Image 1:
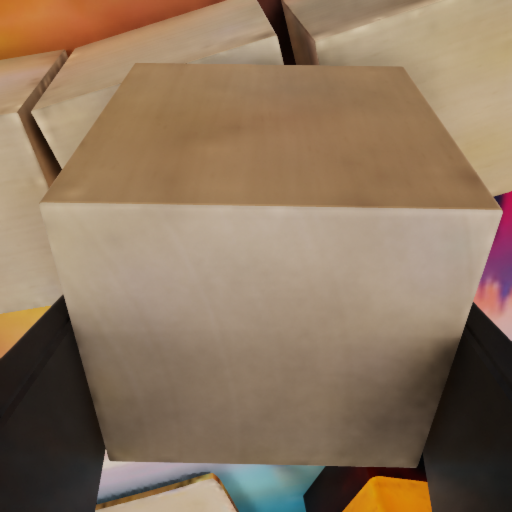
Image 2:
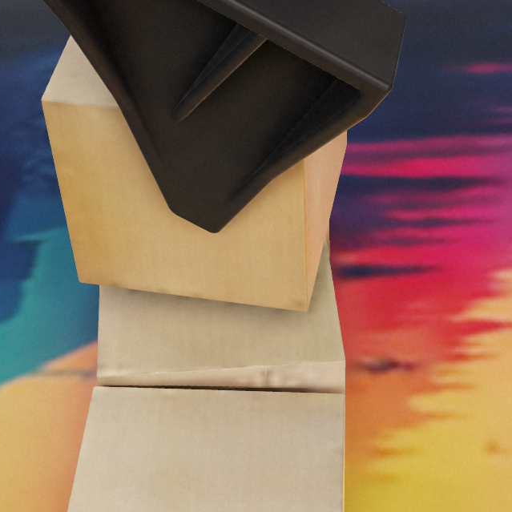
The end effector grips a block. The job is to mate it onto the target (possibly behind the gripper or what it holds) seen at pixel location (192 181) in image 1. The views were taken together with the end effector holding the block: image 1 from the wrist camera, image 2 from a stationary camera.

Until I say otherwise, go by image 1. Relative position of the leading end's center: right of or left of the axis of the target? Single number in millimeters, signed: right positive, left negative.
19
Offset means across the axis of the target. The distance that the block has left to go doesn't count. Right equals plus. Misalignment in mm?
19 mm
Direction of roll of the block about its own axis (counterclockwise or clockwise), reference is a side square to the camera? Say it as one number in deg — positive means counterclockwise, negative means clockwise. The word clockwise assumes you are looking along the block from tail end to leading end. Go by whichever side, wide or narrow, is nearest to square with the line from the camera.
-1.0
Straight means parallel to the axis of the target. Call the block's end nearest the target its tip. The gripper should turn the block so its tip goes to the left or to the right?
So the tip goes to the left.
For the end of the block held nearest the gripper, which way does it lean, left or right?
left
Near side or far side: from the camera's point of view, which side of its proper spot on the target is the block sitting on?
Near side
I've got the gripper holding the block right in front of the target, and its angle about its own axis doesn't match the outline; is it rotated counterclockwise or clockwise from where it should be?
It's rotated 15.5° clockwise from where it should be.
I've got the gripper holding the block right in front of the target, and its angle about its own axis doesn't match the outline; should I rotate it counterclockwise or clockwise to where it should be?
Rotate it 15.5° counterclockwise.
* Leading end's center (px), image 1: (266, 180)
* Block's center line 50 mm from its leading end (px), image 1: (265, 320)
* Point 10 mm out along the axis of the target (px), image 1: (192, 200)
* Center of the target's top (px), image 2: (215, 282)
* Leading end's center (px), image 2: (217, 211)
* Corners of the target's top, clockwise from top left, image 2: (100, 214), (320, 198), (347, 360), (95, 377)
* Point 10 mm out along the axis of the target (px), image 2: (212, 251)
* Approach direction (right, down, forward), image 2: [0.09, 0.75, 0.65]
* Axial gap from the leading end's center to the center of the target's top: 7 mm
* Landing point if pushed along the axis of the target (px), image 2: (219, 233)
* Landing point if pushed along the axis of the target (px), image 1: (263, 167)
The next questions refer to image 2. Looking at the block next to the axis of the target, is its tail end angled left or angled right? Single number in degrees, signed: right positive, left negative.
-0.9
